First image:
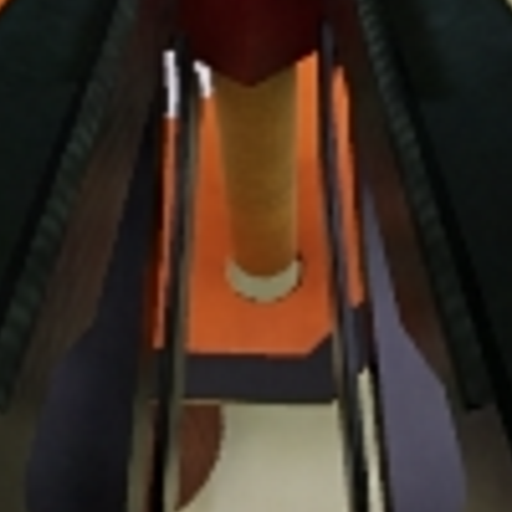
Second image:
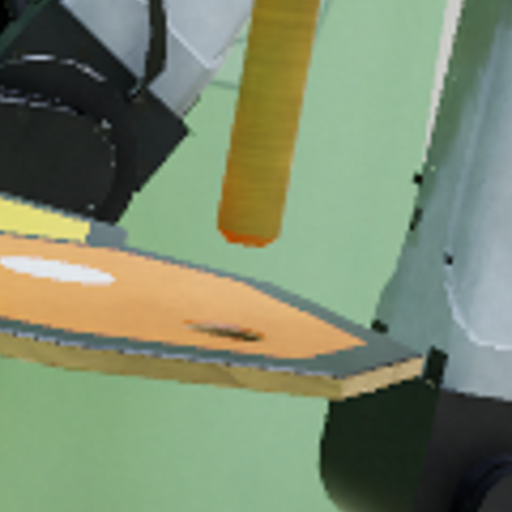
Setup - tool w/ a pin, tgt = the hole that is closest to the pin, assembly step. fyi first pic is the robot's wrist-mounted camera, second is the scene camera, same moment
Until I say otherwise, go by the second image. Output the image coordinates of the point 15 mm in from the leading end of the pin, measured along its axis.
(266, 121)
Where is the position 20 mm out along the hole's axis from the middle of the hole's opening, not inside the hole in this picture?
(253, 172)
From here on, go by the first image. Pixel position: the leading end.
(264, 253)
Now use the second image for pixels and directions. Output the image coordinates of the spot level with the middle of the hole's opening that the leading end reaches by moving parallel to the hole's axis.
(229, 334)
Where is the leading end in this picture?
(245, 243)
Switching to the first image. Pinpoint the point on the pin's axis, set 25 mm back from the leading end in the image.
(260, 182)
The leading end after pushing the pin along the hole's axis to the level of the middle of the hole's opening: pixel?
(265, 279)
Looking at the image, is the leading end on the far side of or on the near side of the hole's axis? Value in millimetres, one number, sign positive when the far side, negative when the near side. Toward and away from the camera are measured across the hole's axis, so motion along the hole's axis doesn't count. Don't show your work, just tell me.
-1.6
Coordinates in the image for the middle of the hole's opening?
(263, 268)
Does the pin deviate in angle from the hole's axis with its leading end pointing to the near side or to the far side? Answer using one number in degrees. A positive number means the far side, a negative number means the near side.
-0.2
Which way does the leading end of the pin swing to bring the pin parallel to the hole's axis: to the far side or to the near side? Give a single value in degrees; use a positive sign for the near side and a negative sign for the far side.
-0.2
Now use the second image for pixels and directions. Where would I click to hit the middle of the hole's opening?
(224, 331)
